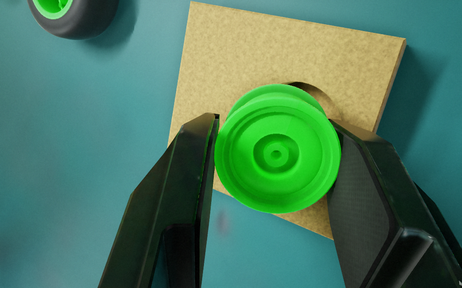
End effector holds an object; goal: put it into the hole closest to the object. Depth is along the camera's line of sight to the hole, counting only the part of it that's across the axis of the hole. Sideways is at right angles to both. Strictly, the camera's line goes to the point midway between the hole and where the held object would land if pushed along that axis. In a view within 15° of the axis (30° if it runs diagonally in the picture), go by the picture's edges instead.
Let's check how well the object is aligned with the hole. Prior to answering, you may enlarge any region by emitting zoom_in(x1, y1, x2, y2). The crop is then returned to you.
zoom_in(190, 20, 360, 190)
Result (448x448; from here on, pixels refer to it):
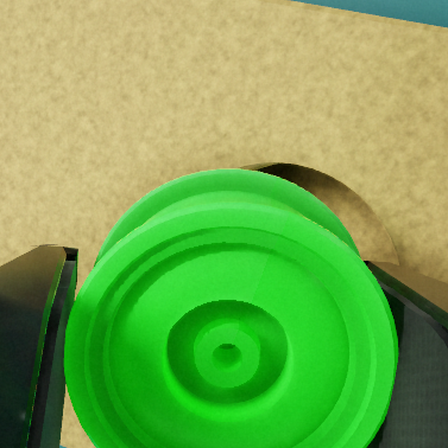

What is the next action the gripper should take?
Swing the object's tail end 17 degrees toward the top of the picture and 15 degrees further from the camera, pivoting on its leading end. Move the object 0.8 mm toward the bottom of the picture and 1.4 mm nearer to the camera. Then slide it straight in.
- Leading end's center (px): (225, 305)
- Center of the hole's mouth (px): (269, 292)
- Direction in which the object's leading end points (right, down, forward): [0.12, -0.33, 0.94]
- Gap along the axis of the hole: 12.8 mm
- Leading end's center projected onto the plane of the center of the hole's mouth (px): (258, 291)
